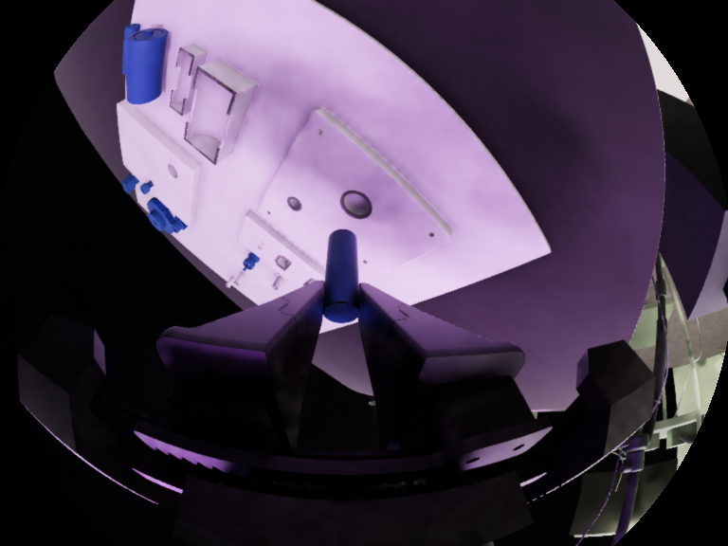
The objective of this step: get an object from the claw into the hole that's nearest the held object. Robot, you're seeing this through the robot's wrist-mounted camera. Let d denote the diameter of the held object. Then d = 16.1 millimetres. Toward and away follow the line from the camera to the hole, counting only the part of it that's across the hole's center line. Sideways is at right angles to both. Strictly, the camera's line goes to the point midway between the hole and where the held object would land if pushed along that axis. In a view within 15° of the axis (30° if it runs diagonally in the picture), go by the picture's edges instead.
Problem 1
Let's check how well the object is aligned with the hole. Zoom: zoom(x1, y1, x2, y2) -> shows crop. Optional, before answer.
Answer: zoom(230, 150, 410, 330)
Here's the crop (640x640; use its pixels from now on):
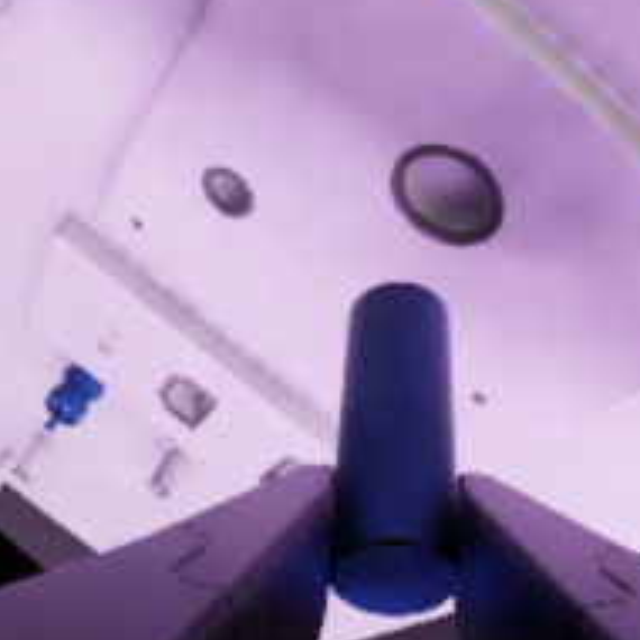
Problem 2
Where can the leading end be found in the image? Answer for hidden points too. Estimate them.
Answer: [399, 320]
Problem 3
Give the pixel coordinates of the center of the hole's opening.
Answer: [446, 196]
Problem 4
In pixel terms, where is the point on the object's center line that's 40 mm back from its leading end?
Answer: [394, 521]
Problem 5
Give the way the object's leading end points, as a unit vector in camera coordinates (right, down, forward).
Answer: [-0.04, -0.72, 0.69]
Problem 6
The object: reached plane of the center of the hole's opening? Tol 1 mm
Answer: no
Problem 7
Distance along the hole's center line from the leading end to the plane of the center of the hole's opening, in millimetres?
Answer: 29.4 mm
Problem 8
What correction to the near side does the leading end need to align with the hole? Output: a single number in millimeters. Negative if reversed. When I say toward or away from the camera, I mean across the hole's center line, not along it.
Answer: 1.1
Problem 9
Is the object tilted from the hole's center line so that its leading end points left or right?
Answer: left
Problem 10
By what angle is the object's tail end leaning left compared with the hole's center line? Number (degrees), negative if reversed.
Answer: -18
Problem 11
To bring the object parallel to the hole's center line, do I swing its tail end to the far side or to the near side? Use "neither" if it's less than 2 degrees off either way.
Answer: far side
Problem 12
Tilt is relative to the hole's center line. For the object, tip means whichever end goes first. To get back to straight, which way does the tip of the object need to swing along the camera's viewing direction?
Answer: Toward the camera
